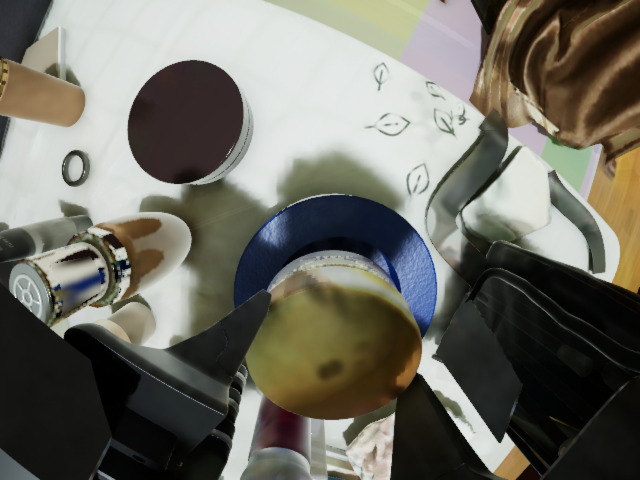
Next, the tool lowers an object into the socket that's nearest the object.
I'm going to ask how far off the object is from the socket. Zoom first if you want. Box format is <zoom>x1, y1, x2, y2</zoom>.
<zoom>170, 150, 440, 420</zoom>
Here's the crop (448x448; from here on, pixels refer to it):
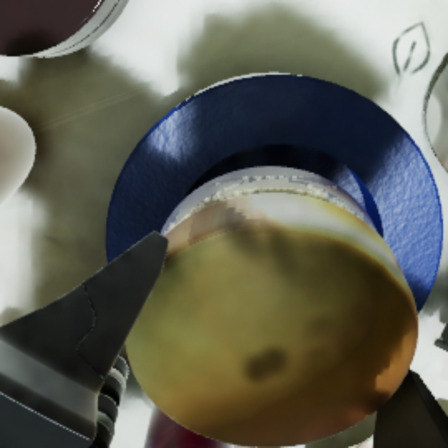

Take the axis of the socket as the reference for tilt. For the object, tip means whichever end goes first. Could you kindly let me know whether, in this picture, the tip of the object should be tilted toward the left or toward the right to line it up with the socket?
The tip should be tilted toward the left.

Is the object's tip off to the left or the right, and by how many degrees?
The right, 3.5°

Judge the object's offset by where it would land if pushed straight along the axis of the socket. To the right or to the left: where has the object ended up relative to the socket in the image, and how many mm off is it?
To the left, 4.2 mm

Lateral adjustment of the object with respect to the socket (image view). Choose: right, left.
Right

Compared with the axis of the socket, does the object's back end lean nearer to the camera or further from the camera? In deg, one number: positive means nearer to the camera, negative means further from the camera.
-8.7

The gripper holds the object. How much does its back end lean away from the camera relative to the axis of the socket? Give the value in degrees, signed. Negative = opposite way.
8.7

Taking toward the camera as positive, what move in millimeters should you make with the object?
-1.1 mm

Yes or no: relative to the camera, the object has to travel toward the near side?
No
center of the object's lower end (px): (268, 272)
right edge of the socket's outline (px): (383, 229)
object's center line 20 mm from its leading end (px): (271, 311)
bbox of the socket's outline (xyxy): [170, 144, 383, 345]
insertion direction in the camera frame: [-0.03, -0.16, 0.99]
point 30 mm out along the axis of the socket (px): (286, 288)
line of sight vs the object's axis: 31.5°
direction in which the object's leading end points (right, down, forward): [0.00, -0.31, 0.95]
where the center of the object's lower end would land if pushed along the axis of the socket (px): (265, 251)
